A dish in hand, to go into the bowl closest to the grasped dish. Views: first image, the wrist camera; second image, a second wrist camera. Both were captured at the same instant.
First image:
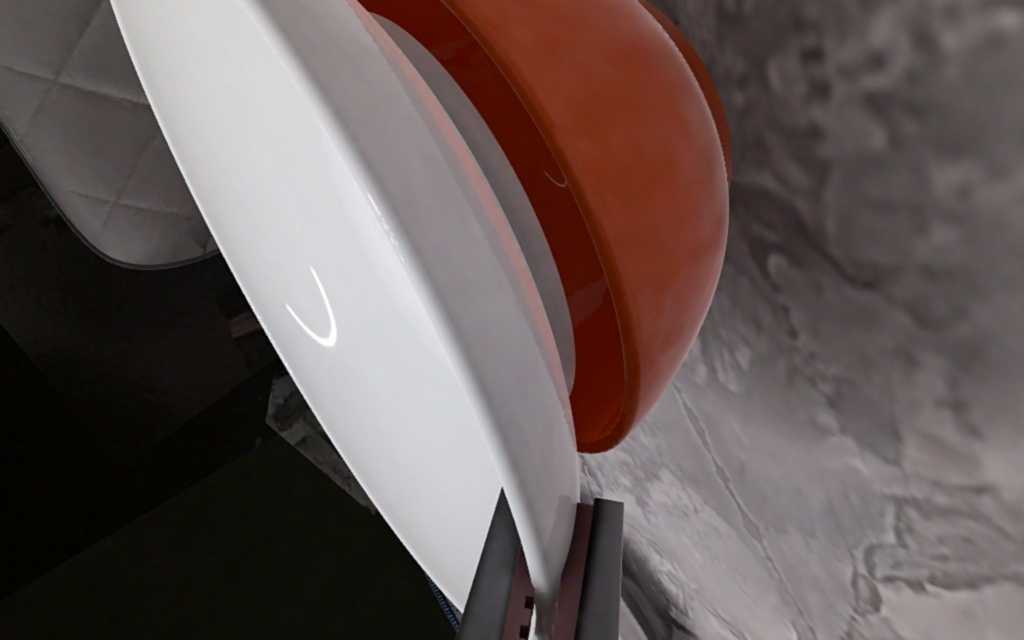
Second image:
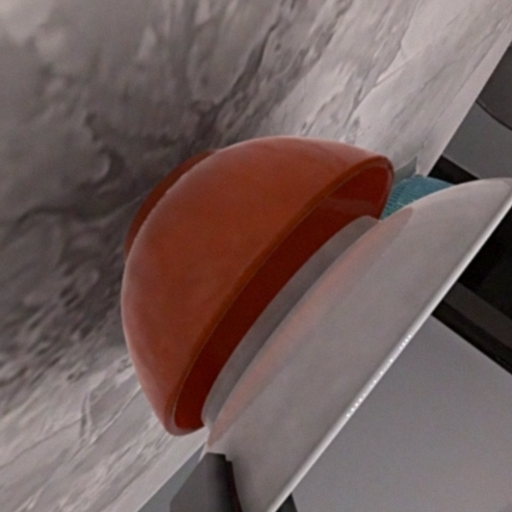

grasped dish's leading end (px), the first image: (441, 226)
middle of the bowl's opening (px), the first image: (449, 220)
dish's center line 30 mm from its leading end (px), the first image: (308, 296)
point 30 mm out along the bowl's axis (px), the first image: (323, 289)
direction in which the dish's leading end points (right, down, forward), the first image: [0.81, -0.48, 0.34]
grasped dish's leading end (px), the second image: (293, 320)
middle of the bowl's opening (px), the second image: (293, 302)
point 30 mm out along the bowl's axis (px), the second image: (363, 358)
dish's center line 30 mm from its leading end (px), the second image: (363, 378)
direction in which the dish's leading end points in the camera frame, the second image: [-0.76, -0.60, 0.24]
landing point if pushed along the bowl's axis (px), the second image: (284, 313)
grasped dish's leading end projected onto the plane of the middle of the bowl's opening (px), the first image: (457, 217)
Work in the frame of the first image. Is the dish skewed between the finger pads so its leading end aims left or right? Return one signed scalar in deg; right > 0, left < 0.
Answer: 43
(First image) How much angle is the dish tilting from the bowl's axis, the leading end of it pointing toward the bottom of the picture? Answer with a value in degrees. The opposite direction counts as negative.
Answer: 1
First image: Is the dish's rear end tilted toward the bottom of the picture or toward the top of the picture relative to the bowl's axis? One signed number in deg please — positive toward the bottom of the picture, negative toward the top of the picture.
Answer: -1
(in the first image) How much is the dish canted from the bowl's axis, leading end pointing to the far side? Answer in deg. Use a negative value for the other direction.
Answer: 0
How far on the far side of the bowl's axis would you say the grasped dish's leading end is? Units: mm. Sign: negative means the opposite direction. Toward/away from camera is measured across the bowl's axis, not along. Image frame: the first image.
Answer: -5
